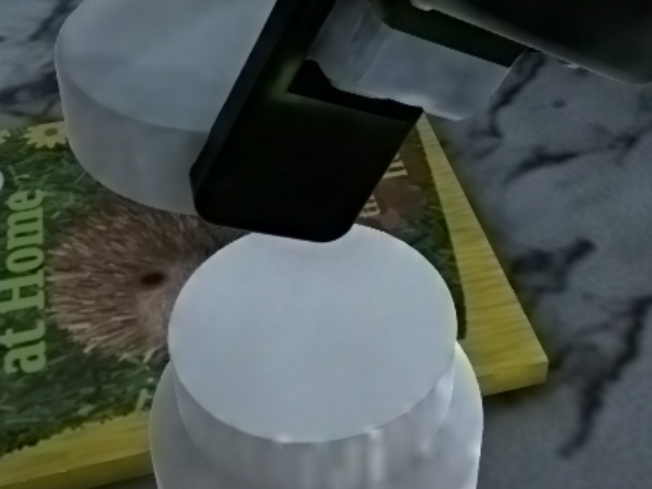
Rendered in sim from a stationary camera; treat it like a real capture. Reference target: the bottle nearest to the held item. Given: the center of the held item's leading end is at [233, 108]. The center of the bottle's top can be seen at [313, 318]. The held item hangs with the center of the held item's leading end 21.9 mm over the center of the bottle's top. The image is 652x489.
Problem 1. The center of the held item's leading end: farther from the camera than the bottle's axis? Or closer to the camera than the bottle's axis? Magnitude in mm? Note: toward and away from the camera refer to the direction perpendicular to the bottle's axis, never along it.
Farther, 22 mm
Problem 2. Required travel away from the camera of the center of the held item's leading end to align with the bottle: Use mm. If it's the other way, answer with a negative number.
-22
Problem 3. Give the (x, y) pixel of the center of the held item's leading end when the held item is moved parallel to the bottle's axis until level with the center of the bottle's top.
[244, 218]
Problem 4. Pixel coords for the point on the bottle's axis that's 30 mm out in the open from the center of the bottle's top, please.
[306, 157]
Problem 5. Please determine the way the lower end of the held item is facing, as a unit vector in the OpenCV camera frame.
[-0.06, 0.81, 0.58]
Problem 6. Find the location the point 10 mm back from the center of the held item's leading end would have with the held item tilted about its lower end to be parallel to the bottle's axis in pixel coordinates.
[228, 51]
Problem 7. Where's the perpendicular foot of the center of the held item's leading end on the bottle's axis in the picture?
[308, 204]
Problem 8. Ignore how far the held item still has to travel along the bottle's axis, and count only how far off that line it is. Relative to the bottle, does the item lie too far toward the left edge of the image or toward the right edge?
It lies too far toward the left edge.
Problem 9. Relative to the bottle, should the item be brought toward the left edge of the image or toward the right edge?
It should be brought toward the right edge.
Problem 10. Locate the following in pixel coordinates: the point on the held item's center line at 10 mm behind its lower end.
[231, 50]
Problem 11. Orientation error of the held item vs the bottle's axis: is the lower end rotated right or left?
Left
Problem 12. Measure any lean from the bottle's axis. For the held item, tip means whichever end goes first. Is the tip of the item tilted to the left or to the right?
The tip is tilted to the left.
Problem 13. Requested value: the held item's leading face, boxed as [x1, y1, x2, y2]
[66, 24, 394, 217]
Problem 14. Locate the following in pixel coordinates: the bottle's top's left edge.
[166, 333]
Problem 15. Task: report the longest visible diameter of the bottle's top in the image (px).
290 px
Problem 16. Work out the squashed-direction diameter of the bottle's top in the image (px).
220 px
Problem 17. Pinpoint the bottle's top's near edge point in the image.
[326, 443]
